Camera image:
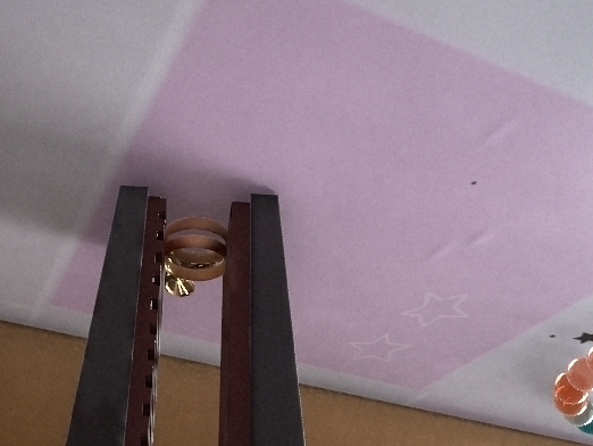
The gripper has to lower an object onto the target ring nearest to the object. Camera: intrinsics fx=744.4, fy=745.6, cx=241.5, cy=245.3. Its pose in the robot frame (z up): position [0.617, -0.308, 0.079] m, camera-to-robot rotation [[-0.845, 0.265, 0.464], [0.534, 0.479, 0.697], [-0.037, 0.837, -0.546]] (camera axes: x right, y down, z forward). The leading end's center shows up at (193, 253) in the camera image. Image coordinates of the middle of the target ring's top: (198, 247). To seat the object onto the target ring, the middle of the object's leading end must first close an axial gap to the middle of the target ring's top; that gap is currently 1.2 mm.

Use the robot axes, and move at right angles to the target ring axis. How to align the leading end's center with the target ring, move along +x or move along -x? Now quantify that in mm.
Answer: -x, 1 mm
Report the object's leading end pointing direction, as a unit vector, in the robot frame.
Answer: [0.02, -0.01, -1.00]
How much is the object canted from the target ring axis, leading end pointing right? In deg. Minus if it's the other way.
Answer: -1
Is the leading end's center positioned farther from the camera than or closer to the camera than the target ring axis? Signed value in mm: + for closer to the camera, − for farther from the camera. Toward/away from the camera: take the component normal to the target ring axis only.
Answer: 0
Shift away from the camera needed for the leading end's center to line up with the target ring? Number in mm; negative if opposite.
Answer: 0
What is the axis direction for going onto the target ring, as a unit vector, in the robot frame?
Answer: [0.00, 0.00, -1.00]
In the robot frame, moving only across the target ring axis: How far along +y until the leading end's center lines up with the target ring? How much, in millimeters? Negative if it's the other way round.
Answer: 0
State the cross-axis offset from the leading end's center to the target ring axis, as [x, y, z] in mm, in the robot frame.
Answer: [-0.8, 0.3, 0.0]
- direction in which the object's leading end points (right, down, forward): [0.01, -0.84, 0.54]
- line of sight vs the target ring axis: 57 deg
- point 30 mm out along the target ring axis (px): (185, 408)
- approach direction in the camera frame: [0.04, -0.84, 0.55]
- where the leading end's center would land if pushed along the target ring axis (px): (194, 247)
